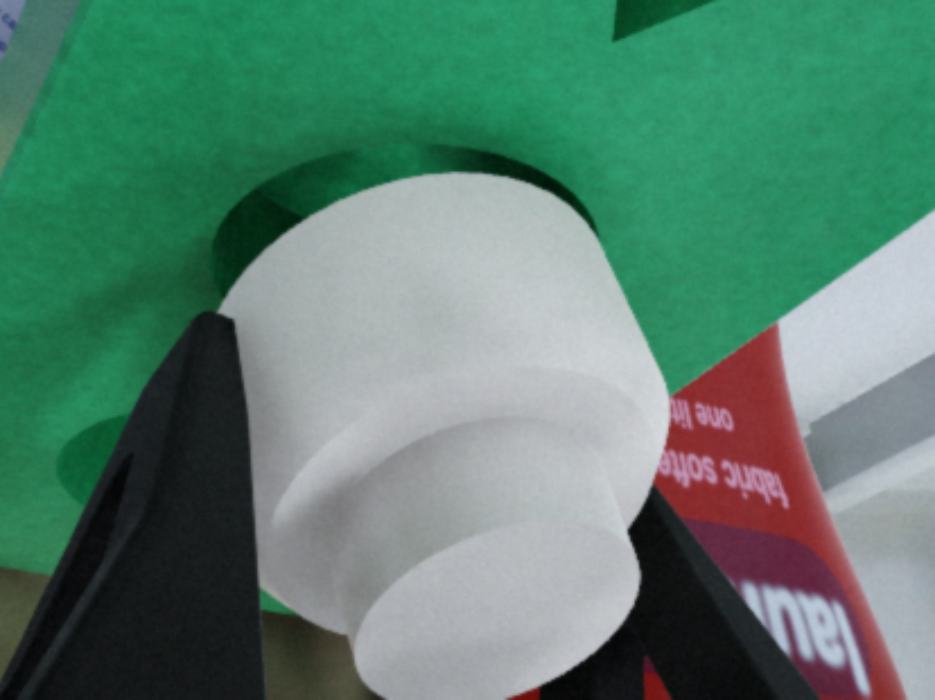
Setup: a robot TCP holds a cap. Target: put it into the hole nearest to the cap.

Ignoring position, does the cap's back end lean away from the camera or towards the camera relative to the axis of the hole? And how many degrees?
Towards, 13 degrees
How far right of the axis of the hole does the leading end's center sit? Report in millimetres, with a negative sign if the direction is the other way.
+0.6
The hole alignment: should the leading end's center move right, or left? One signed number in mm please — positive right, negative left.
-0.6
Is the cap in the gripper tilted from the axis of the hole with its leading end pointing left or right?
Left
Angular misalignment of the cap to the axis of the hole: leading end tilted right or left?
Left
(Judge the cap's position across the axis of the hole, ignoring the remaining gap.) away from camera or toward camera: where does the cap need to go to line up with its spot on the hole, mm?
away from camera, 6.5 mm
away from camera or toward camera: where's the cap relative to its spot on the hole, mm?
toward camera, 6.5 mm
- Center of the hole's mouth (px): (403, 266)
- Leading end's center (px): (409, 341)
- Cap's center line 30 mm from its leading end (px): (486, 586)
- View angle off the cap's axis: 49 degrees
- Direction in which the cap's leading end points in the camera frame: [-0.21, -0.56, 0.81]
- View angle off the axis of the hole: 58 degrees
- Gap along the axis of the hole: 13.6 mm
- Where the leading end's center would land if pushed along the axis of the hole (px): (408, 235)
